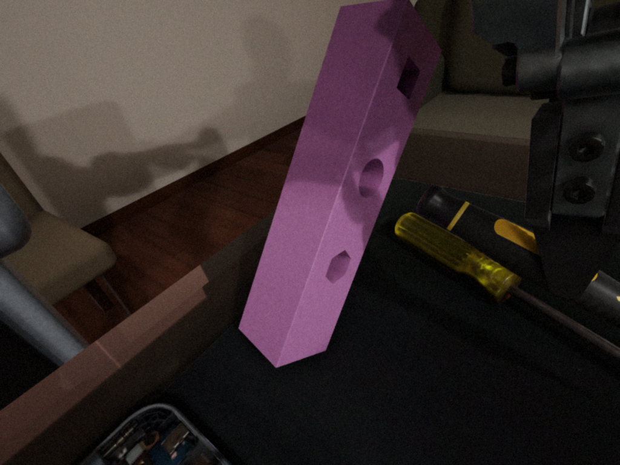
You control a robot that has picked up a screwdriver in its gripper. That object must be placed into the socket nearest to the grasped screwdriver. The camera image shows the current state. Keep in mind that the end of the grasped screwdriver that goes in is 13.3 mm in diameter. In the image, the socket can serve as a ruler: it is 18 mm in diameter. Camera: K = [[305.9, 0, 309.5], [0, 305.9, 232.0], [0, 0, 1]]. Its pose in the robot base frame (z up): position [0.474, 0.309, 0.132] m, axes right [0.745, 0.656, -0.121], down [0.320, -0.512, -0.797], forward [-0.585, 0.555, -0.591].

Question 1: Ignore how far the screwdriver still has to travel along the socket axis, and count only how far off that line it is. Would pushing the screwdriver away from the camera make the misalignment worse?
No
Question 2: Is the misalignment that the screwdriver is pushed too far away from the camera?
No
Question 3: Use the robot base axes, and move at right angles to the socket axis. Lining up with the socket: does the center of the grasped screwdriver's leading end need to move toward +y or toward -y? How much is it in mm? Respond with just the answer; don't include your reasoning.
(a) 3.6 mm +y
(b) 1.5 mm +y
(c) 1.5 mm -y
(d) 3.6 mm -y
a
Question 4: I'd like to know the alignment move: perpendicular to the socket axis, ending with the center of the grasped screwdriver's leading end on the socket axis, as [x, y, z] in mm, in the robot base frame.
[0.3, 3.6, -1.5]
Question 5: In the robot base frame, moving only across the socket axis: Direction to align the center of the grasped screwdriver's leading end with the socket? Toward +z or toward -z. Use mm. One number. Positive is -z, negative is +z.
1.5
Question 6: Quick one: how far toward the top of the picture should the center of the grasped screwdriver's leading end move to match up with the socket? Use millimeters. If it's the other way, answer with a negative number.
0.7
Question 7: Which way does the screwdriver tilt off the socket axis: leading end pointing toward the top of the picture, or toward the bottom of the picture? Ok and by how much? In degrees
Up, 12°
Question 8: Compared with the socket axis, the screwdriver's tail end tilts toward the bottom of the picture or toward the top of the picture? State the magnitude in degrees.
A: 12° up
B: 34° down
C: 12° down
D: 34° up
C
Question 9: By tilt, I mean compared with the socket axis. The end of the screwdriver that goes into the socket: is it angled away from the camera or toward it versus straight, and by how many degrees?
Toward the camera, 16°
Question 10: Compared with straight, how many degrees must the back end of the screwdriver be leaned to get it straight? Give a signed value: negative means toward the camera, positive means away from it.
-16°
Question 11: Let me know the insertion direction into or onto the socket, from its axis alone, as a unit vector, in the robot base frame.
[-1.00, 0.09, 0.00]
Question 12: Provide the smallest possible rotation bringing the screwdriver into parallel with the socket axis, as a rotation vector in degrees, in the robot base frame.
[-2, -18, -7]
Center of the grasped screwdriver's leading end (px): x=423, y=196
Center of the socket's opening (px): x=371, y=178
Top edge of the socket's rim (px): x=378, y=158
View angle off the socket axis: 57°
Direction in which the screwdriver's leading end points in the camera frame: [-0.77, -0.54, 0.35]
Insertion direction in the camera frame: [-0.68, -0.37, 0.63]
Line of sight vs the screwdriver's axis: 83°
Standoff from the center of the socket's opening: 27.2 mm
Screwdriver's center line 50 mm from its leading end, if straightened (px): x=586, y=248
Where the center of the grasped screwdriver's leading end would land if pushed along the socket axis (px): x=366, y=178
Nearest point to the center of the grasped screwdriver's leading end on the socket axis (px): x=427, y=196
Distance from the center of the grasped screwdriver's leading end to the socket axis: 3.9 mm
